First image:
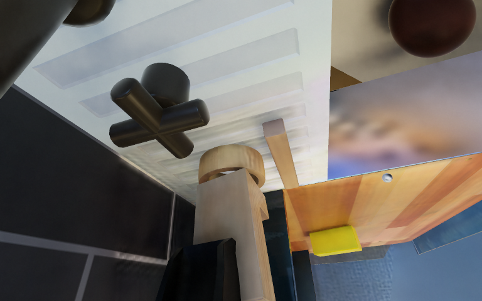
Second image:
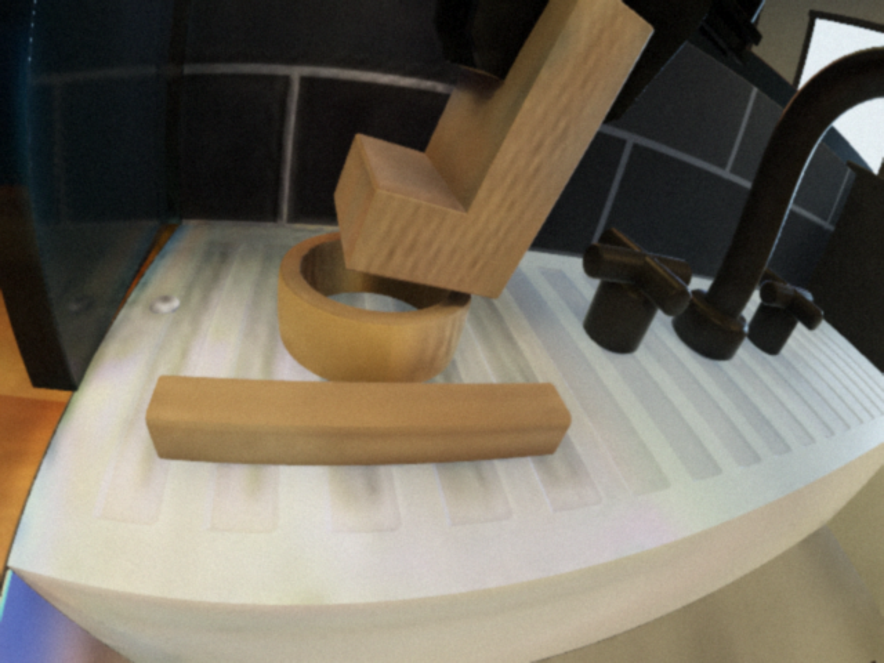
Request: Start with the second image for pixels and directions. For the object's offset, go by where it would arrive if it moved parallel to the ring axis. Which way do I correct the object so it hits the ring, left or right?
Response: left
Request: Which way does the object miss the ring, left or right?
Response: right
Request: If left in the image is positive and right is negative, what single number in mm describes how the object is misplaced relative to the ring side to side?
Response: -5.6 mm
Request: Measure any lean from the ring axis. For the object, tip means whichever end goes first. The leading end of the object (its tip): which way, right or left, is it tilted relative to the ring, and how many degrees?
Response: Left, 12°
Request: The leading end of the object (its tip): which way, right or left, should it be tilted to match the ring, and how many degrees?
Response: Right, 12°
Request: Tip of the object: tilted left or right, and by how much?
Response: Left by 12°
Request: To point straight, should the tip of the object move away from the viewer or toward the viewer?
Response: toward
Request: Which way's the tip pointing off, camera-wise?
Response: Away from the camera.
